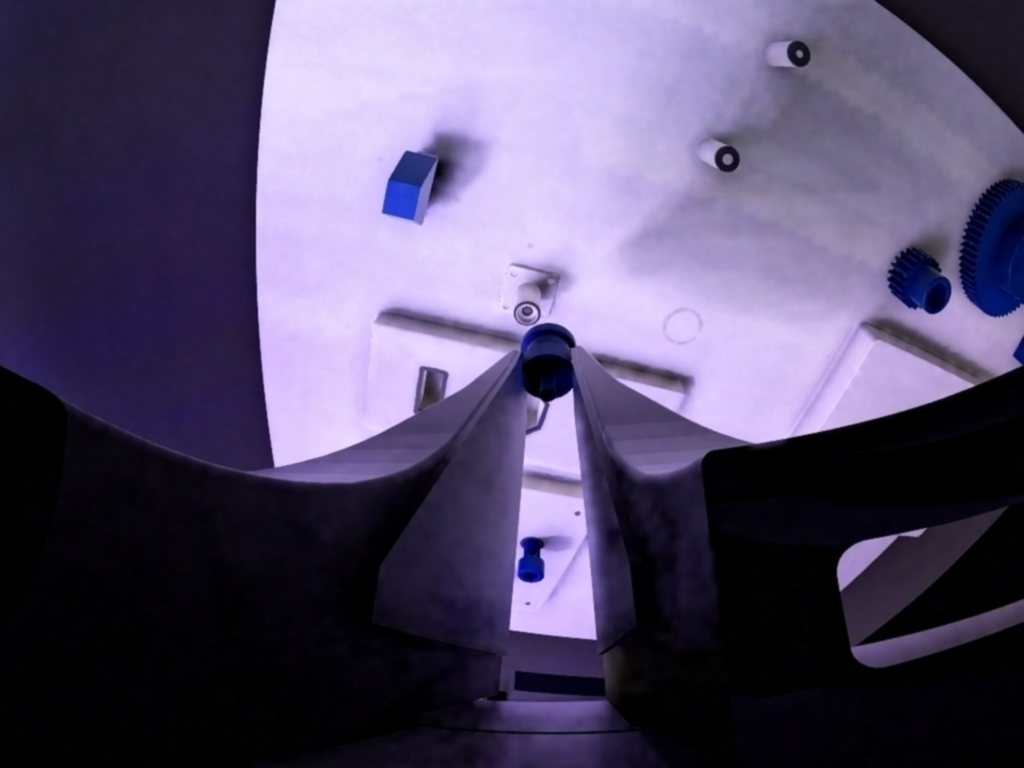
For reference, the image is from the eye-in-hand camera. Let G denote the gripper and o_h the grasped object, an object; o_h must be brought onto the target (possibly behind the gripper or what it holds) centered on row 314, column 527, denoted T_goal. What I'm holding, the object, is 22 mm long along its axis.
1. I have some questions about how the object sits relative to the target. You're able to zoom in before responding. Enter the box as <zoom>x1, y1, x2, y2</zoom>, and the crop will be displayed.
<zoom>440, 270, 600, 430</zoom>
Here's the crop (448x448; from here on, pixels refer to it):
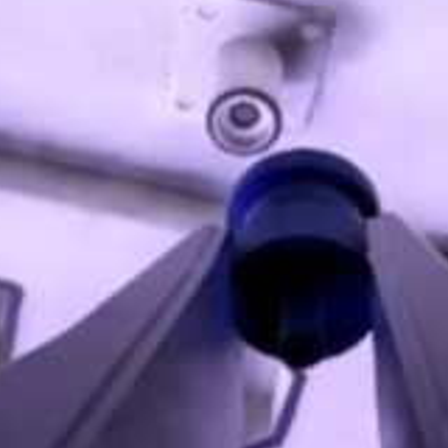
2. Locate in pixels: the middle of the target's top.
[244, 124]
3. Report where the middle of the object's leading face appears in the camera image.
[304, 213]
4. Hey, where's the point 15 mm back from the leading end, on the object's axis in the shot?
[305, 306]
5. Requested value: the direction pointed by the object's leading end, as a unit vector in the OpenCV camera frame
[0.06, -0.59, 0.80]
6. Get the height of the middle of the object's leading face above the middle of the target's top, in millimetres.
23.1
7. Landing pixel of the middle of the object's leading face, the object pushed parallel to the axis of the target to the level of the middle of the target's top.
[301, 104]
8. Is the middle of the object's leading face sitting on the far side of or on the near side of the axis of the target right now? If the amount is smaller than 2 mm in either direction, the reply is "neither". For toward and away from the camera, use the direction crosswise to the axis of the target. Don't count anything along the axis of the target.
Near side
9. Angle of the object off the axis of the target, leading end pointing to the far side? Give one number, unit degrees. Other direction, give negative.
-1
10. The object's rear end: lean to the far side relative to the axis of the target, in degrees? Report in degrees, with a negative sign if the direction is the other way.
+1
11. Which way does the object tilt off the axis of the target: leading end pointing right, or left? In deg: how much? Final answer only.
0°
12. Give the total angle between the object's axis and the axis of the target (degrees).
1
